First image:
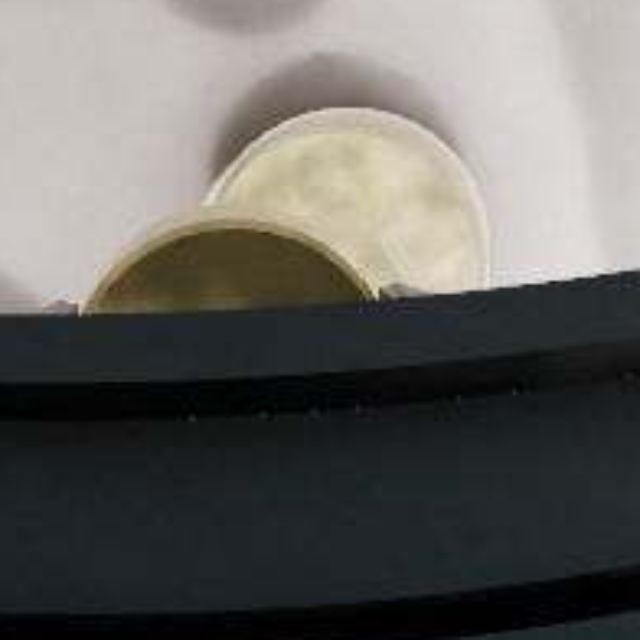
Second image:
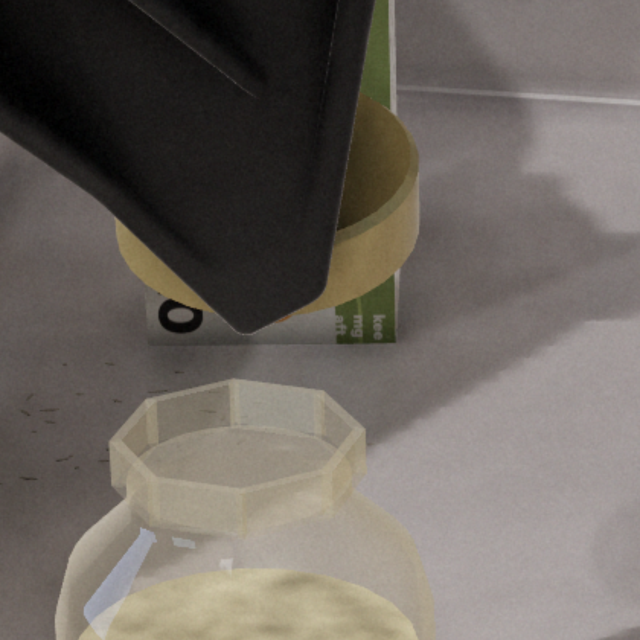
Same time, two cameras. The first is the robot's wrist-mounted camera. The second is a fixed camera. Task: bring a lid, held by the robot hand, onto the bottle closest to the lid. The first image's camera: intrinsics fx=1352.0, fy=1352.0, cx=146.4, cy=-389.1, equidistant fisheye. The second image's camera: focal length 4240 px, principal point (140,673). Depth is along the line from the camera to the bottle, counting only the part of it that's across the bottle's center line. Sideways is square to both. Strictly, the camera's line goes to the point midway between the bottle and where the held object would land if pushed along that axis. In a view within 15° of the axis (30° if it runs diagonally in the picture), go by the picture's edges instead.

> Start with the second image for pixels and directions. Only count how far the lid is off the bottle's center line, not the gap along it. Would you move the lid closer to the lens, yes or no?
Yes

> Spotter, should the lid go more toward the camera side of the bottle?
Yes

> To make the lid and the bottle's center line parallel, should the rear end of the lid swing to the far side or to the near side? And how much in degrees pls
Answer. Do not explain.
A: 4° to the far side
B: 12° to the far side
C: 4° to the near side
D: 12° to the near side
B

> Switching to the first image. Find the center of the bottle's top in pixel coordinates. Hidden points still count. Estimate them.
(317,317)

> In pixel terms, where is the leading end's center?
(229,345)

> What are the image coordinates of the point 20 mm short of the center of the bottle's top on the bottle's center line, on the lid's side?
(297,363)

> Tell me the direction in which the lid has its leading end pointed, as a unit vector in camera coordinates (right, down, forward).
[0.03, 0.24, 0.97]

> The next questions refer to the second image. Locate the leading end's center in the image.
(267,224)

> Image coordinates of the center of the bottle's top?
(237,435)

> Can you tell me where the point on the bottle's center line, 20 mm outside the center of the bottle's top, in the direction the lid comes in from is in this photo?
(231,287)

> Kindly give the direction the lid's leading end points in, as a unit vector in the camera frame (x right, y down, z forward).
[0.05, 0.74, 0.67]

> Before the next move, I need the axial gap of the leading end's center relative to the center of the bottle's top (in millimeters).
24.9

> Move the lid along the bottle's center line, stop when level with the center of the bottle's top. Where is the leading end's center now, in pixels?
(274,407)

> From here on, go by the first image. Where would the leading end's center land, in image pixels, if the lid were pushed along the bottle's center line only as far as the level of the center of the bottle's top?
(261,291)

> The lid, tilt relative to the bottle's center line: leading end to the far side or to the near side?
far side

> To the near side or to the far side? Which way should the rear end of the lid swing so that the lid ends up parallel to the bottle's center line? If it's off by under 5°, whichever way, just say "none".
far side
